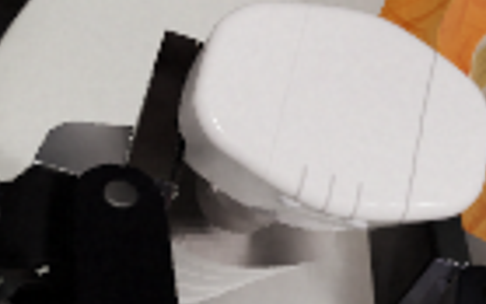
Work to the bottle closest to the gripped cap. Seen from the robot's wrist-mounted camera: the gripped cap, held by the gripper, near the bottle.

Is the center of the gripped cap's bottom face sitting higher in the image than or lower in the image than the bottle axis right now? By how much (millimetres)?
Higher, 2.9 mm

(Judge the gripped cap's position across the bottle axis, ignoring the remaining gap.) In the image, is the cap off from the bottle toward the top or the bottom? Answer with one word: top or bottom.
top

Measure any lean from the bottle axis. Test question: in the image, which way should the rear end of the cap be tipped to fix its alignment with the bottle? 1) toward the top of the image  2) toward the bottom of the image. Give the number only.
1

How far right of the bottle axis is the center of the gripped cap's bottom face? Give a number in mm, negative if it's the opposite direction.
3.6

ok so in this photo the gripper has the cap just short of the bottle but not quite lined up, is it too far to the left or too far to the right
too far to the right
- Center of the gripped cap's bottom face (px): (310, 136)
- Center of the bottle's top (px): (257, 175)
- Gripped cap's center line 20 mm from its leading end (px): (356, 111)
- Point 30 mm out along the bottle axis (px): (319, 127)
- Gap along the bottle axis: 17.4 mm
